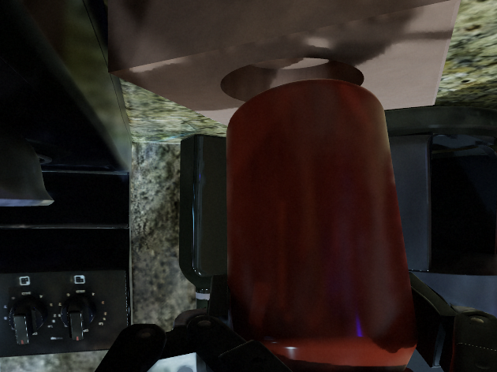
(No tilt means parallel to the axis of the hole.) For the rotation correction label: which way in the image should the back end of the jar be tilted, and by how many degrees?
Left, 5°
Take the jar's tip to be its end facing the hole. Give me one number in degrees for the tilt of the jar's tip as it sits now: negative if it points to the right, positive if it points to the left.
+5°
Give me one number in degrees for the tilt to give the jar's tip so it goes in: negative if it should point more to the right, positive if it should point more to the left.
-5°
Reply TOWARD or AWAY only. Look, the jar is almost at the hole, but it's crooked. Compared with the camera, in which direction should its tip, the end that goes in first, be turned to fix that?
TOWARD
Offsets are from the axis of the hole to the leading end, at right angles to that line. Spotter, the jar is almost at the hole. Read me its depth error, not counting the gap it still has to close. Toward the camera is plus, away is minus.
+22.7 mm
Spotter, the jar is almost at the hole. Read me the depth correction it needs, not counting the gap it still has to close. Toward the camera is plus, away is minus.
-22.7 mm
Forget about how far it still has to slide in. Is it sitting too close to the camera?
Yes
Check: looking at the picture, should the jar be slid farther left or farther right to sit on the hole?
Farther left
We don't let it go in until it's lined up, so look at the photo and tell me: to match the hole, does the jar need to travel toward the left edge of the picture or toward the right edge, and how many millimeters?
Toward the left edge, 6.4 mm
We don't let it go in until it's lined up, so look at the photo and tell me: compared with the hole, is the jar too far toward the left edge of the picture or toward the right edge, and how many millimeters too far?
Toward the right edge, 6.4 mm
